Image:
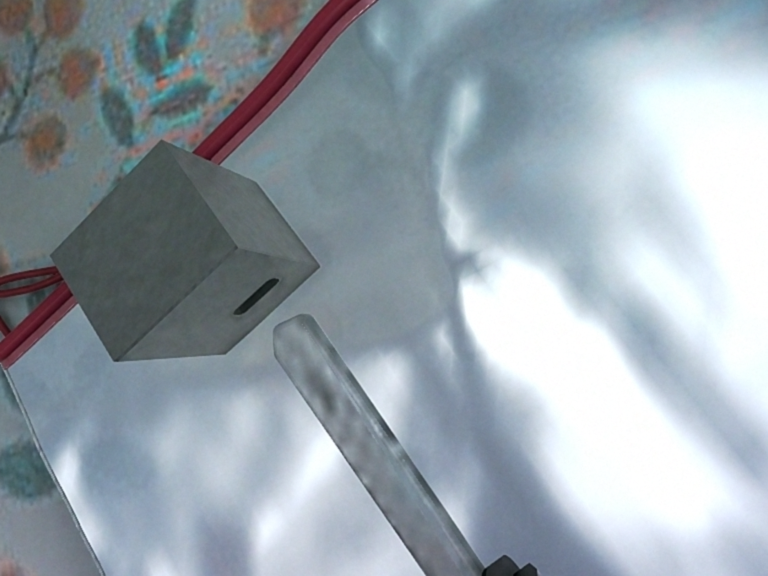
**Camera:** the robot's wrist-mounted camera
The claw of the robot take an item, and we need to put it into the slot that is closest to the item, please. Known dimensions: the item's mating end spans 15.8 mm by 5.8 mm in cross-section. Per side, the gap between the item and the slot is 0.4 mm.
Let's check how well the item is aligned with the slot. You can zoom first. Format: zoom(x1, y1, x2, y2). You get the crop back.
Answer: zoom(130, 190, 460, 520)
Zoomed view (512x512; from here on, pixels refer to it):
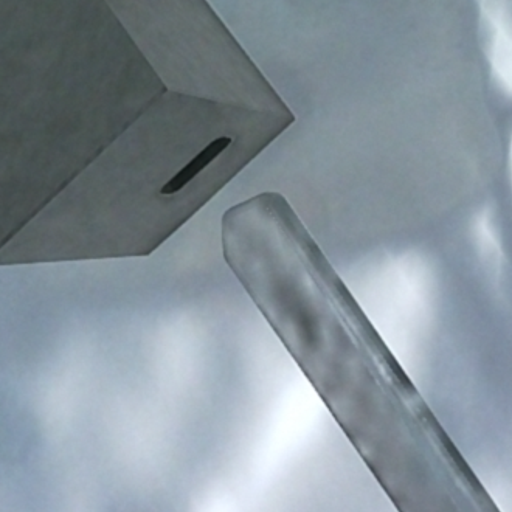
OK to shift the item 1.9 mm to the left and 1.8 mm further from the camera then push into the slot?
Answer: Not yet. Turn the item 6° clockwise, as seen from its rear end. Then make that move, and guide it straight in.
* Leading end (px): (236, 204)
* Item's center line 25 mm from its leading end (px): (313, 315)
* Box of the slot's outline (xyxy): [160, 137, 231, 193]
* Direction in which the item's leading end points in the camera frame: [-0.59, -0.78, 0.23]
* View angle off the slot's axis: 69°
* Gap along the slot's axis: 11.3 mm
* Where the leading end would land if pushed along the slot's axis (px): (202, 157)
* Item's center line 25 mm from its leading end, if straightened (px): (314, 314)
